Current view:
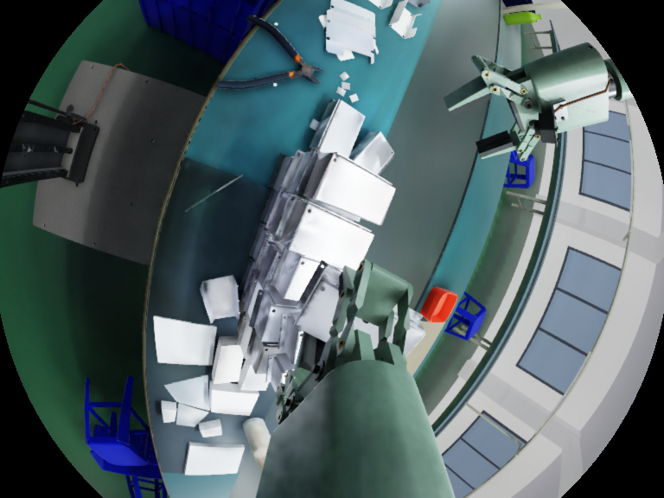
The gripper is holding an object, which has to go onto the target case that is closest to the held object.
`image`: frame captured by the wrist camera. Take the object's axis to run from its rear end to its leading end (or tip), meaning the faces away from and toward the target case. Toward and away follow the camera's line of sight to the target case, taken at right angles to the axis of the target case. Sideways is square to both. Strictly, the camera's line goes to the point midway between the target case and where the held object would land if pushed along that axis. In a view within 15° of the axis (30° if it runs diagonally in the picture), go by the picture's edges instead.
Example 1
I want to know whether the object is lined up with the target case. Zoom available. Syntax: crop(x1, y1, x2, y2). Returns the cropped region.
crop(220, 140, 500, 420)
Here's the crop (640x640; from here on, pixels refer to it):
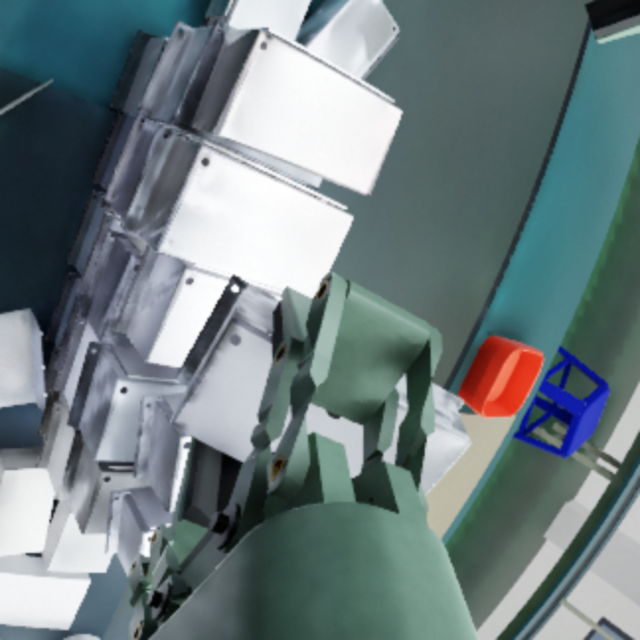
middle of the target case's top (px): (248, 336)
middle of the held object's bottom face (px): (320, 393)
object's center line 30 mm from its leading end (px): (320, 433)
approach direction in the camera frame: [-0.50, -0.31, 0.81]
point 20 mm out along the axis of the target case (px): (268, 354)
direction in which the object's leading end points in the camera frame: [0.12, -0.25, 0.96]
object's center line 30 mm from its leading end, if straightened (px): (367, 433)
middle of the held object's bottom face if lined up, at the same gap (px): (327, 407)
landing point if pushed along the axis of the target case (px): (240, 322)

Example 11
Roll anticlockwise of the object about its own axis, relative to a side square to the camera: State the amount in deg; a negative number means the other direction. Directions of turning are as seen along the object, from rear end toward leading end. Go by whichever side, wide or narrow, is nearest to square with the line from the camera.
-31

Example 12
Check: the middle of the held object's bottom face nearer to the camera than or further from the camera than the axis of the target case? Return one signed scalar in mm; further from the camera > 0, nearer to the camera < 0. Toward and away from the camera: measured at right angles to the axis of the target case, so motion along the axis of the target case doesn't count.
-9.8

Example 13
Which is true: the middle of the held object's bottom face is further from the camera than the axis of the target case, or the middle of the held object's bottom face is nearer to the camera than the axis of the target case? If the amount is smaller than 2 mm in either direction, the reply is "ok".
nearer

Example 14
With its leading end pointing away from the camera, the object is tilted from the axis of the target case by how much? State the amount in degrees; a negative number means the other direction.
31

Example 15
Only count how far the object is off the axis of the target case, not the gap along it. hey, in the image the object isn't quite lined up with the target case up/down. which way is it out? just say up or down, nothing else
up

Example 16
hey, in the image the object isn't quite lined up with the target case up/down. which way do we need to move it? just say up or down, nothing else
down
